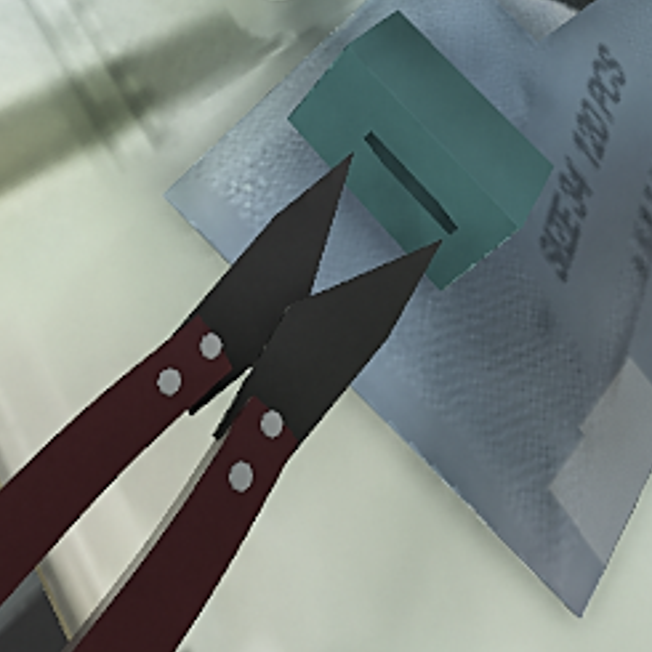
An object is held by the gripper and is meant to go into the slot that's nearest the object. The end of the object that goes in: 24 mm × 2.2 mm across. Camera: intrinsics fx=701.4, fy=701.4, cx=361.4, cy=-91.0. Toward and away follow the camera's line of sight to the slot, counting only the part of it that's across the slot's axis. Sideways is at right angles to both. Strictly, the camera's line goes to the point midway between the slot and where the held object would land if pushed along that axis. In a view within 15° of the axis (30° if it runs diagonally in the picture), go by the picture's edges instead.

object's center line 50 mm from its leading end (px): (201, 426)

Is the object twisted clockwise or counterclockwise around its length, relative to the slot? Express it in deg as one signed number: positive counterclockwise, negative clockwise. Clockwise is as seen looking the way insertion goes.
5

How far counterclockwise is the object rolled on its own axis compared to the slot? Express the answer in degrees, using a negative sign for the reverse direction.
5
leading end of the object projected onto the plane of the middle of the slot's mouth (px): (425, 160)
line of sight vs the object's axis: 49 deg
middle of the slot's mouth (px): (409, 182)

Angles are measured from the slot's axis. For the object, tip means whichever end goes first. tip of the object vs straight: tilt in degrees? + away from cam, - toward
-5°
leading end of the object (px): (395, 195)
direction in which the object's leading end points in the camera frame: [0.54, -0.27, 0.80]

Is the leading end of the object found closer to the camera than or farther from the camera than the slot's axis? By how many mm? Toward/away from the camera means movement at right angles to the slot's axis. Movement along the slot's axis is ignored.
closer, 7 mm

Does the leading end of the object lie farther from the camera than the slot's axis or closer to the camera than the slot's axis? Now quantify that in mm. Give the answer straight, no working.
closer, 7 mm
